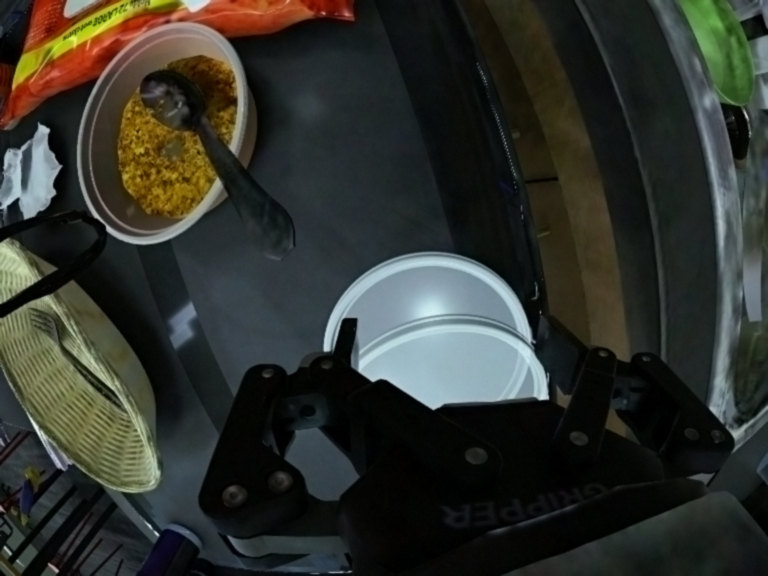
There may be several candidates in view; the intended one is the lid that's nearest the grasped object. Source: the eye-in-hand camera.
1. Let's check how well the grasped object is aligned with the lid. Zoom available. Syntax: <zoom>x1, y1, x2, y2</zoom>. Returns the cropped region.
<zoom>210, 156, 630, 576</zoom>
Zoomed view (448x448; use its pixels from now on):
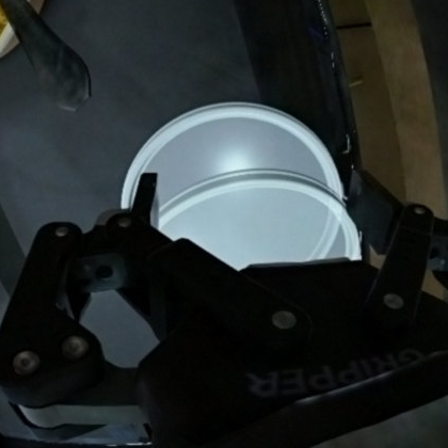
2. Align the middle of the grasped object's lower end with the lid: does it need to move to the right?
No
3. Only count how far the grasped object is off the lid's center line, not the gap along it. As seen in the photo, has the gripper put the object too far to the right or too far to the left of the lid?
It has put it too far to the right.
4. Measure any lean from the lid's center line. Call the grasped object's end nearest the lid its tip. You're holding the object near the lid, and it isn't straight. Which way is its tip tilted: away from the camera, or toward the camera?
toward
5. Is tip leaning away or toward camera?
toward
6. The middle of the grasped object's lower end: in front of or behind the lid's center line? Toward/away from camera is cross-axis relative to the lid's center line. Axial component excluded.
Behind
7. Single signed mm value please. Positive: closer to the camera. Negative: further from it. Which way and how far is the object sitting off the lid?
-24.5
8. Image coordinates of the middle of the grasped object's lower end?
[247, 270]
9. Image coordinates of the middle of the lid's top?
[234, 221]
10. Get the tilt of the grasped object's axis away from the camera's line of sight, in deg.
45.4
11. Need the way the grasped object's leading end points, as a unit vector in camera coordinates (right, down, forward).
[-0.02, -0.40, 0.92]
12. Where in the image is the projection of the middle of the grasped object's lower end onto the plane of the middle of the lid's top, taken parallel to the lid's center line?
[244, 258]
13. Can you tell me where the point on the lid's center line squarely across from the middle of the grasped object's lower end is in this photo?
[237, 231]
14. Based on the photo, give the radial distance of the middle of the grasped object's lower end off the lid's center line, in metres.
0.0245
